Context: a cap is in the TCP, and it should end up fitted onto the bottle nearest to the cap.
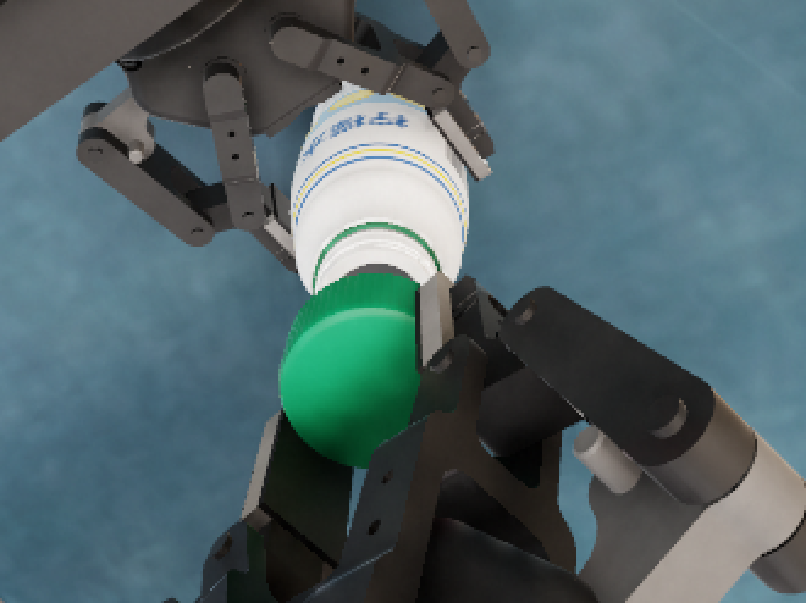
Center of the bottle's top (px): (377, 306)
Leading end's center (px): (376, 353)
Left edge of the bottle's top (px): (314, 305)
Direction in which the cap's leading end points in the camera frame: [0.03, -0.30, 0.95]
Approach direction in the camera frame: [-0.01, -0.30, 0.95]
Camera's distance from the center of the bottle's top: 25.6 cm
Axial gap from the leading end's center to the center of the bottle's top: 38 mm
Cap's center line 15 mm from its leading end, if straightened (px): (375, 387)
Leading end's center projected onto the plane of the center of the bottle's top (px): (377, 285)

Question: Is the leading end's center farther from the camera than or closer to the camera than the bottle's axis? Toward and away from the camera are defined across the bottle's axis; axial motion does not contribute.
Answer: Closer

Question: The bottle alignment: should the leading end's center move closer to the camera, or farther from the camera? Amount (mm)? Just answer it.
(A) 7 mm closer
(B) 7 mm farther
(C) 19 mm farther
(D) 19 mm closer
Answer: B

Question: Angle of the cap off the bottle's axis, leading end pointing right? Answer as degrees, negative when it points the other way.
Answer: 2
